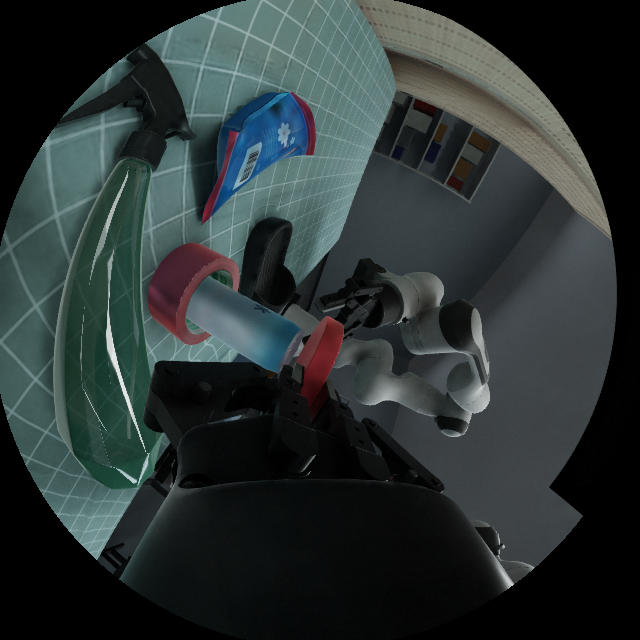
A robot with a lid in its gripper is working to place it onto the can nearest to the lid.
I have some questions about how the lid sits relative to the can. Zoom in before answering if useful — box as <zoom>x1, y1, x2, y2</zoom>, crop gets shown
<zoom>210, 280, 360, 430</zoom>
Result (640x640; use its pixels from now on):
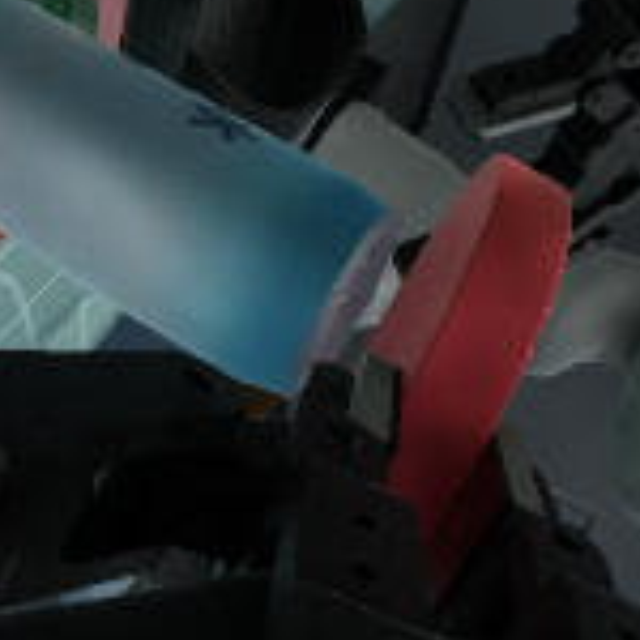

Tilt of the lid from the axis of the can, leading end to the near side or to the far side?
near side
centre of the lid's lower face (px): [381, 362]
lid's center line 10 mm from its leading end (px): [424, 385]
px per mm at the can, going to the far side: 0.5
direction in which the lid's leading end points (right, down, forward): [-0.87, -0.49, -0.10]
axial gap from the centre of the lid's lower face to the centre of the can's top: 12 mm
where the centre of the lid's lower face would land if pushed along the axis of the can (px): [327, 332]
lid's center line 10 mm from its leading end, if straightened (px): [425, 385]
